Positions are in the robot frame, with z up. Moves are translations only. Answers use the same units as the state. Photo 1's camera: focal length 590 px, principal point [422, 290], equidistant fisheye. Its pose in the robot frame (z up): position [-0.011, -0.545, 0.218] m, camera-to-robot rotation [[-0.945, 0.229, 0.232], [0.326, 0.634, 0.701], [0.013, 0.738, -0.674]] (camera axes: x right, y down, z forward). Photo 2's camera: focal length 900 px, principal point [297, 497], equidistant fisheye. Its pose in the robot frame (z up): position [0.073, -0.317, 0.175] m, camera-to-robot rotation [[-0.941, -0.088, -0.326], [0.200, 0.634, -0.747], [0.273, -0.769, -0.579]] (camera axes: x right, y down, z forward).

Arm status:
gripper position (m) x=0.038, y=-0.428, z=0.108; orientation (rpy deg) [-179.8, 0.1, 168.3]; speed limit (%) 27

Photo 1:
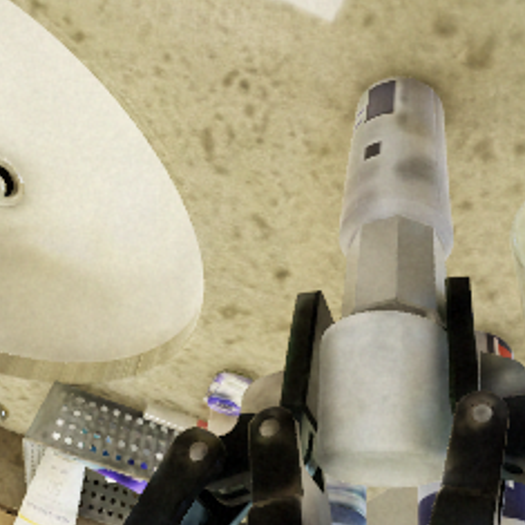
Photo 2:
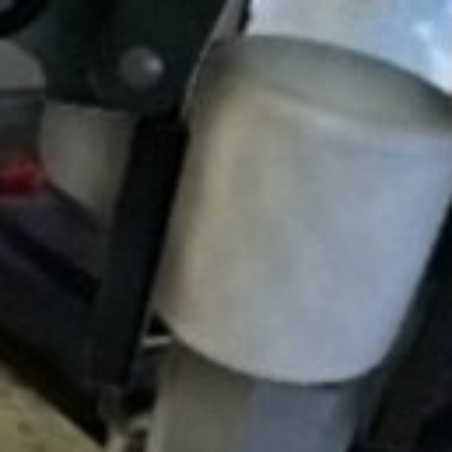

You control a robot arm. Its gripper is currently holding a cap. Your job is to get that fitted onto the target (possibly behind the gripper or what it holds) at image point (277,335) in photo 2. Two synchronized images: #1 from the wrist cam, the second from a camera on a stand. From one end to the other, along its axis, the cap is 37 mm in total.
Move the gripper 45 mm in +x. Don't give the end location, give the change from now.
x=0.045, y=0.000, z=0.000
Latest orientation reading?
[-179.8, 0.1, 168.3]
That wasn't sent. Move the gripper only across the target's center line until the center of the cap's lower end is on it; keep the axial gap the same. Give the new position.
x=0.036, y=-0.427, z=0.108
